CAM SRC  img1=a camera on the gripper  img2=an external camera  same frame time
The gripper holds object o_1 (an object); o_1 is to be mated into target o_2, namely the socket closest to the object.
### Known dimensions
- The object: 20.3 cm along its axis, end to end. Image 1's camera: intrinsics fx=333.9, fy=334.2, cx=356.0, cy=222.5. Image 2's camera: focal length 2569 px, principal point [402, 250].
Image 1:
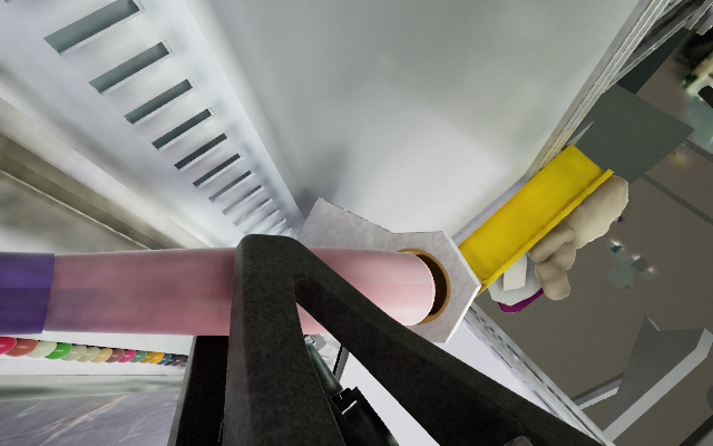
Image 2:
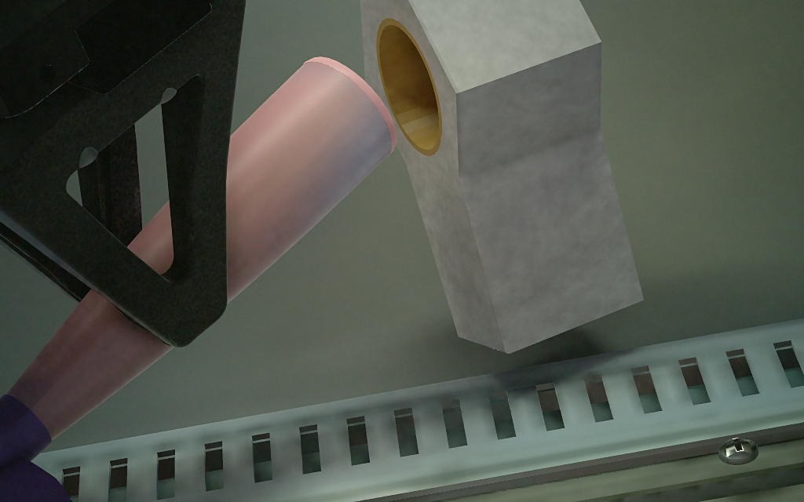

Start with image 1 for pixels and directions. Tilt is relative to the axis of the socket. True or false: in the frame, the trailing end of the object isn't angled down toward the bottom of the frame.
False

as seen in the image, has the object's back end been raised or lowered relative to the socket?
it's been lowered.

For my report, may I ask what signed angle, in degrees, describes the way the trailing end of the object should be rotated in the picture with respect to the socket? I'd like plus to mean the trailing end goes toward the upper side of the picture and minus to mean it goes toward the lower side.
+2°

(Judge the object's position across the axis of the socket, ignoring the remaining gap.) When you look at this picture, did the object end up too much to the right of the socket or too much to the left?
right

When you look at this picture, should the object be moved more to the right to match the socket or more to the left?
left

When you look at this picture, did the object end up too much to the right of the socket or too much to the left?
right

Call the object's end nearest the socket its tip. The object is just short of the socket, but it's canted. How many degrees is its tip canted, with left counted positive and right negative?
-22°

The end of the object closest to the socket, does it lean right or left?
It leans right.
